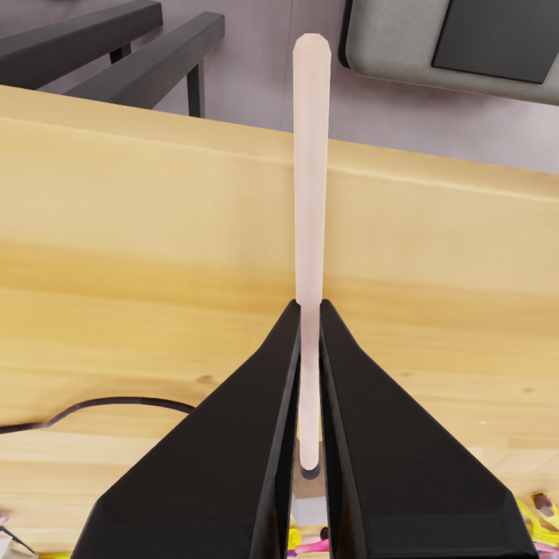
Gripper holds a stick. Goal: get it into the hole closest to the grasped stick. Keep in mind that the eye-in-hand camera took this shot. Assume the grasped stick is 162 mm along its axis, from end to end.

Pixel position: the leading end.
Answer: (309, 464)

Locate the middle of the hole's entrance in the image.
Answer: (310, 468)

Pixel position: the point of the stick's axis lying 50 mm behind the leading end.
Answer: (309, 392)

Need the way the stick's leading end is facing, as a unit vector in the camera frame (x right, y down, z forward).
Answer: [-0.03, 0.84, 0.54]

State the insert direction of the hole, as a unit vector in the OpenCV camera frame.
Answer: [-0.02, 0.77, 0.64]

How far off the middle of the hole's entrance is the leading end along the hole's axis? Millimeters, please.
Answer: 11.5 mm

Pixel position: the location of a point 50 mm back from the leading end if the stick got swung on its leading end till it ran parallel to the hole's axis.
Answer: (308, 406)

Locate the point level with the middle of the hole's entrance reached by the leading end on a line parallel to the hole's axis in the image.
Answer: (309, 474)

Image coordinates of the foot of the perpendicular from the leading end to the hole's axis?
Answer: (310, 458)

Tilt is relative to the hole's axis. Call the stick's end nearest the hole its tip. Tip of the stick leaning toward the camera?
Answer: Yes

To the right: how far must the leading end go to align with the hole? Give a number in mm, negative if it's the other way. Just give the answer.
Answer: 0.5

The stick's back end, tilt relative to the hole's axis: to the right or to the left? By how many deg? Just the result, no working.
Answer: right, 1°

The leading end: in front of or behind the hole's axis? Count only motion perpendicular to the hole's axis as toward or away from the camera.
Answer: in front

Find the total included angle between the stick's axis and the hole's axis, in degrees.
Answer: 7°
